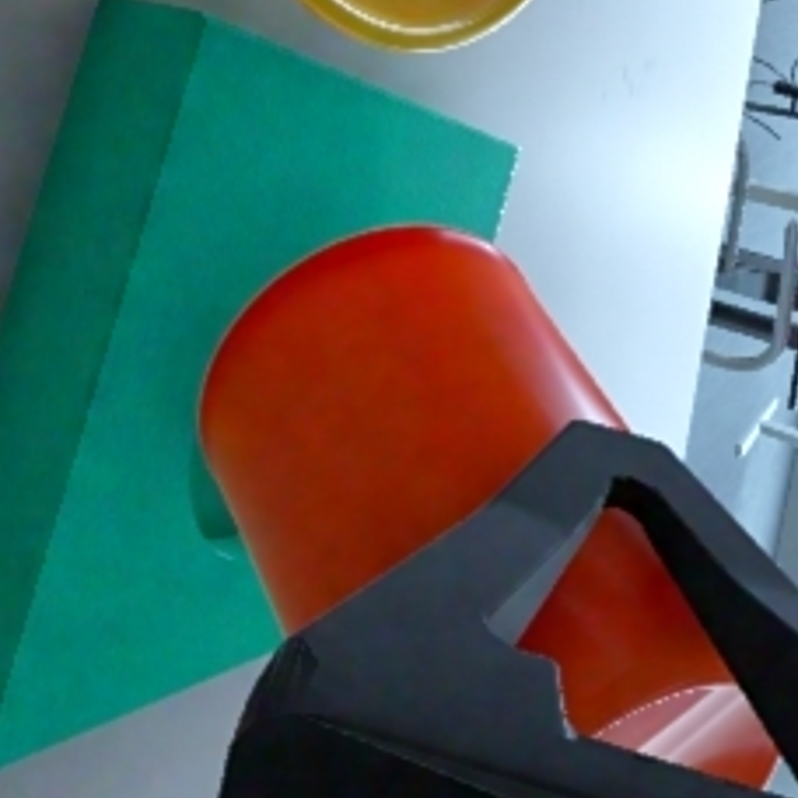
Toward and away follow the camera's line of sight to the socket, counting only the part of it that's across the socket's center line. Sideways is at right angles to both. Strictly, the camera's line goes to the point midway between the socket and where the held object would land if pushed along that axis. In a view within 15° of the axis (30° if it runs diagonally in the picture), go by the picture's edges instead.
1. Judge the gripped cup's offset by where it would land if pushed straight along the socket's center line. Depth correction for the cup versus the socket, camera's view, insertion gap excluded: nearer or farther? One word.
farther
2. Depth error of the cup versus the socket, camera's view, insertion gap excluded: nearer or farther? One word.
nearer
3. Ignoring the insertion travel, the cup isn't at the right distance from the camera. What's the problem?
It's too close to the camera.
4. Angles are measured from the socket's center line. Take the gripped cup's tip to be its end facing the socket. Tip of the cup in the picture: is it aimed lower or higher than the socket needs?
higher
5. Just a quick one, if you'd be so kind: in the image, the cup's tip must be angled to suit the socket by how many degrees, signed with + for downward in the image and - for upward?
+25°
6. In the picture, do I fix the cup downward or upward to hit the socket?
Fix it downward in the picture.
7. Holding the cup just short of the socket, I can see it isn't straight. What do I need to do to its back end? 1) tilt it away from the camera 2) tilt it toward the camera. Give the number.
1
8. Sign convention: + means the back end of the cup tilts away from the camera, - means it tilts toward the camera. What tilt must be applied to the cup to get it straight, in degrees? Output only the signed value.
+21
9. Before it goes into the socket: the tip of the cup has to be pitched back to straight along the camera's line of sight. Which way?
Toward the lens
